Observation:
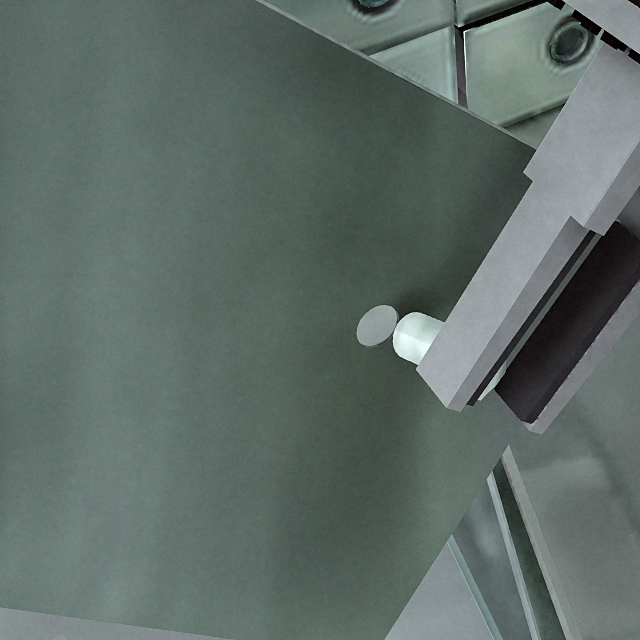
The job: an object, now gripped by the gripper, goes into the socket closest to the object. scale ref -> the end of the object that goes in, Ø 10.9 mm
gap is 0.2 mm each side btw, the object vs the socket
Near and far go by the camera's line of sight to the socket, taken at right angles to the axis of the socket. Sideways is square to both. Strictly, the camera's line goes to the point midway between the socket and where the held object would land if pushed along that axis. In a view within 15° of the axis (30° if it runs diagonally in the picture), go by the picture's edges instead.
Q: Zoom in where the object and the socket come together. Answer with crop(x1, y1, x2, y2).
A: crop(290, 240, 440, 390)
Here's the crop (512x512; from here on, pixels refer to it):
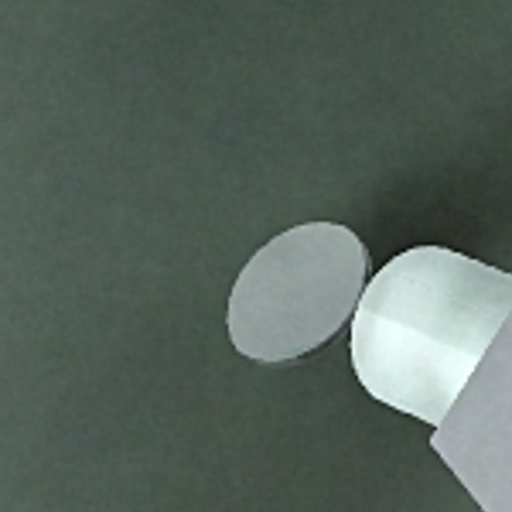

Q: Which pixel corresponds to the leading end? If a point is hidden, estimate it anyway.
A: x=410, y=323

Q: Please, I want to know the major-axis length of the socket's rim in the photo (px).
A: 166

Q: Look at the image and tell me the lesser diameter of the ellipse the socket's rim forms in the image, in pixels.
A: 121

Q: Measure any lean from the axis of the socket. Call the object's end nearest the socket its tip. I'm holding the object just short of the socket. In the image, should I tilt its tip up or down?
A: Up

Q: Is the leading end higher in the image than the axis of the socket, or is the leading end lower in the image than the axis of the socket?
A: higher

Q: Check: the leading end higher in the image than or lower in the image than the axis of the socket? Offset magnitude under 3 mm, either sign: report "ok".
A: higher

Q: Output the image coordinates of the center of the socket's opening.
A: x=299, y=295

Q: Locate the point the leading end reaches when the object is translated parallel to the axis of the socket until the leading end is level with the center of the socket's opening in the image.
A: x=334, y=251

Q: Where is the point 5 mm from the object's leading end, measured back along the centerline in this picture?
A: x=457, y=343

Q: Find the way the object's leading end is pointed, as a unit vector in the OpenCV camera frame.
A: [-0.56, -0.25, 0.79]

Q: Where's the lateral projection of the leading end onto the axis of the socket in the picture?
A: x=374, y=368
